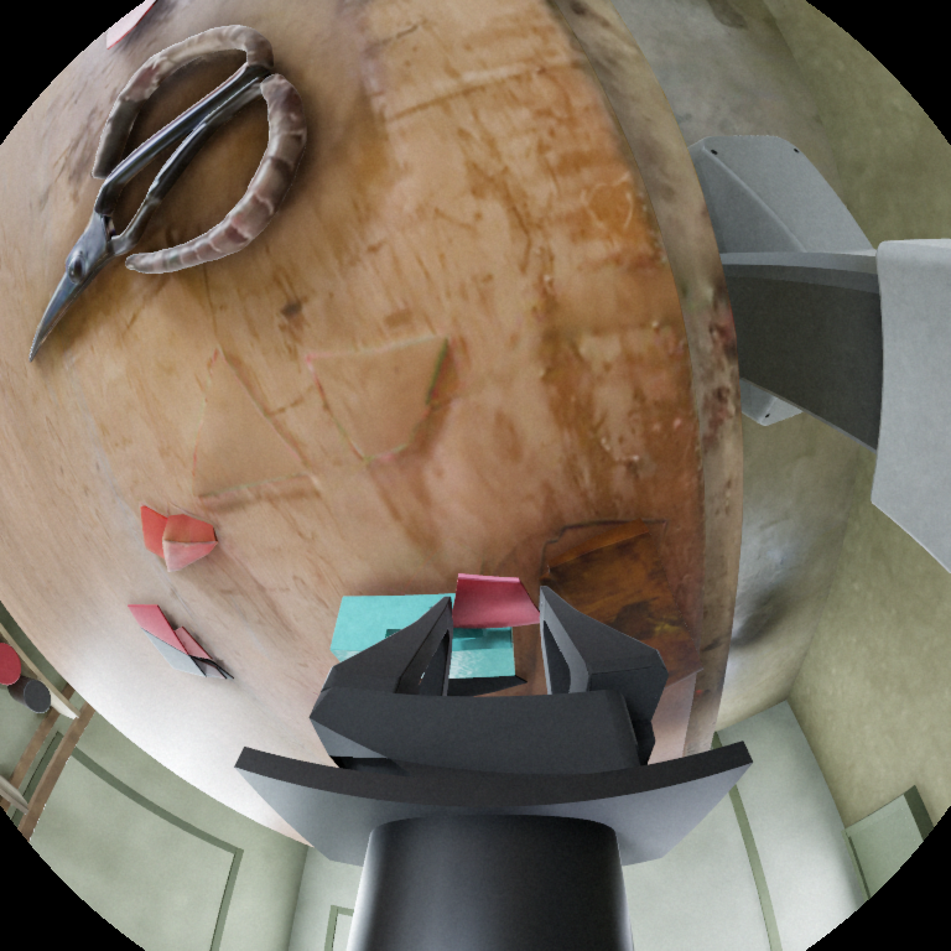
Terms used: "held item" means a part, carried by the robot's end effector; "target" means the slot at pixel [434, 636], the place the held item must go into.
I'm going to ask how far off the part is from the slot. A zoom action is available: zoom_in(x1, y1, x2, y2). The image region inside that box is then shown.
zoom_in(280, 400, 620, 740)
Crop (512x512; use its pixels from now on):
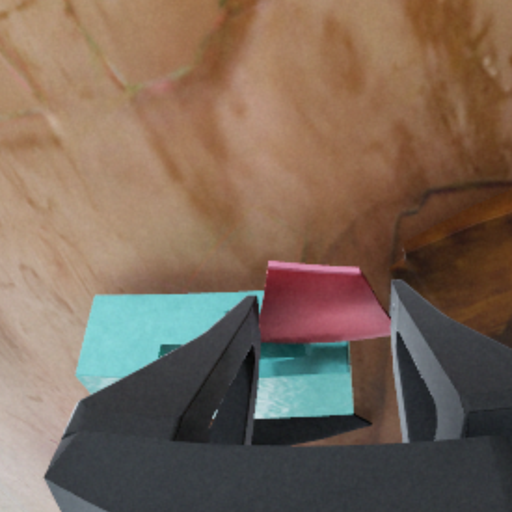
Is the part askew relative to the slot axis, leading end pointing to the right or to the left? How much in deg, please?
Right, 3.6°
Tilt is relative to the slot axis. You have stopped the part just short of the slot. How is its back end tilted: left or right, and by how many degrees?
Left, 3.6°
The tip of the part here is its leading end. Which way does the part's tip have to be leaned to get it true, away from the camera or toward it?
Toward
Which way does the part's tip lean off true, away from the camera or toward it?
Away
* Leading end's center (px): (327, 339)
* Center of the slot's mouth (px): (232, 355)
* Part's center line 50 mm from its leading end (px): (308, 267)
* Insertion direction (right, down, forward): [0.12, 0.78, 0.62]
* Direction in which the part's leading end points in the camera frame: [0.13, 0.64, 0.76]
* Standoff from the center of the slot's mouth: 0.0044 m
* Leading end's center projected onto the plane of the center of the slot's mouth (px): (328, 346)
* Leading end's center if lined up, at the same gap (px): (229, 348)
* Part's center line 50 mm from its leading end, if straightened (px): (310, 231)
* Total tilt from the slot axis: 11.2°
